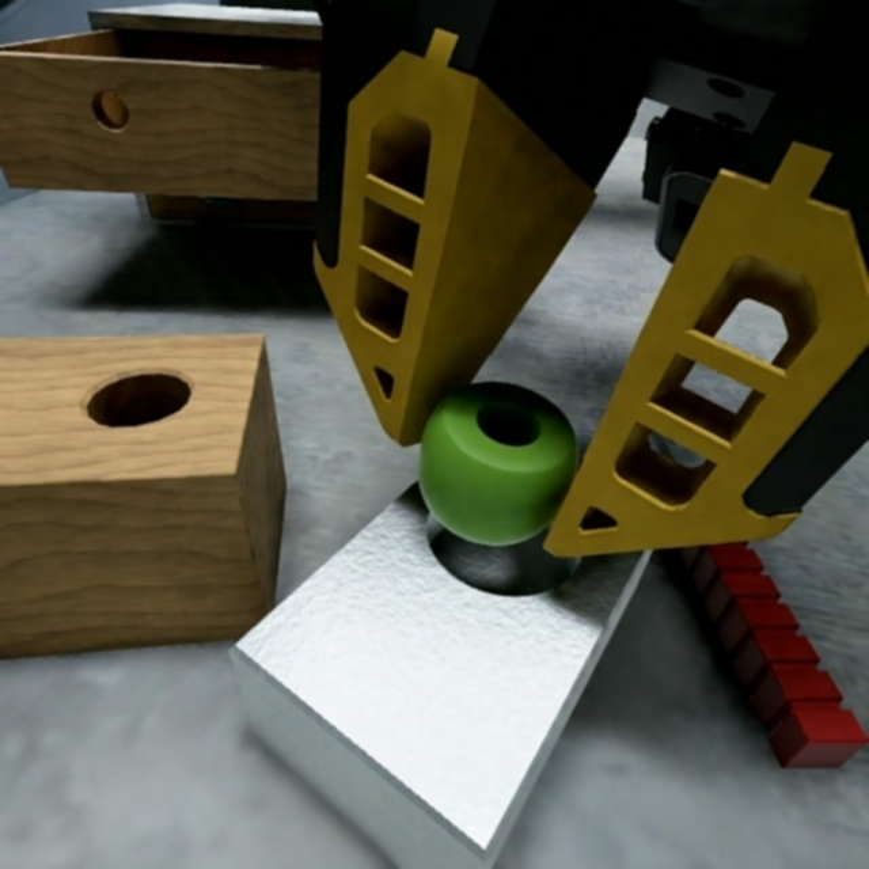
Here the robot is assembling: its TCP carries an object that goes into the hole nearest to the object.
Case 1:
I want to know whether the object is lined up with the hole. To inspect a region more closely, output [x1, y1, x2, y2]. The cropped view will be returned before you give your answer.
[310, 350, 640, 680]
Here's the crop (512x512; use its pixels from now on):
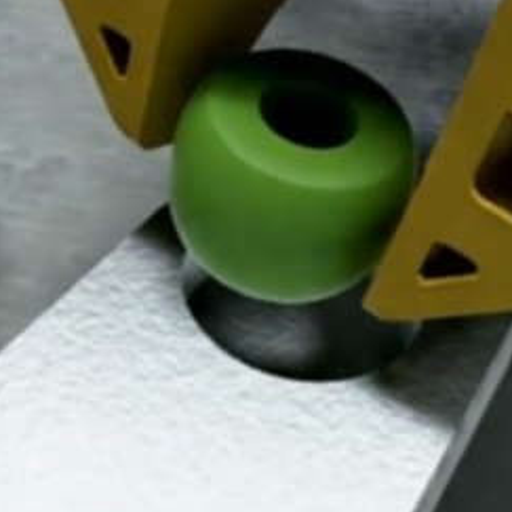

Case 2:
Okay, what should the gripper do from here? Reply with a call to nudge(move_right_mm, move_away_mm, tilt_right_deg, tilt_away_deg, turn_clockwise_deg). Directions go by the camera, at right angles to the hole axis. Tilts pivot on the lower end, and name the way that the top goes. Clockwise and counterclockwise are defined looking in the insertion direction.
nudge(5.0, -1.7, -7, 4, 0)

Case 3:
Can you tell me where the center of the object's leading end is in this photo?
(271,226)

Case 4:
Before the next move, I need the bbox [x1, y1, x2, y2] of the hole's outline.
[181, 198, 423, 382]

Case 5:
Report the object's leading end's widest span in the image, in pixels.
201 px

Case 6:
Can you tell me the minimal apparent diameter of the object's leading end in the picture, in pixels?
147 px

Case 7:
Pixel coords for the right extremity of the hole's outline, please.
(424,303)

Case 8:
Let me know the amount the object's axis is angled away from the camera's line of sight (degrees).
43°

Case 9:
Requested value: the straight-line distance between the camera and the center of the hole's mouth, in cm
11.7 cm

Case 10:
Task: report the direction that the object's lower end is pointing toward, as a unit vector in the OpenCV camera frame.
[-0.15, 0.72, 0.67]

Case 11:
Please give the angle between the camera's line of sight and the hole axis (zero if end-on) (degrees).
43°

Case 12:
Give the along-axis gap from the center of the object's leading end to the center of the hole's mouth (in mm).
6.9 mm

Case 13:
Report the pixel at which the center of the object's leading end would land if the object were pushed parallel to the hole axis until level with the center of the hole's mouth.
(265,264)
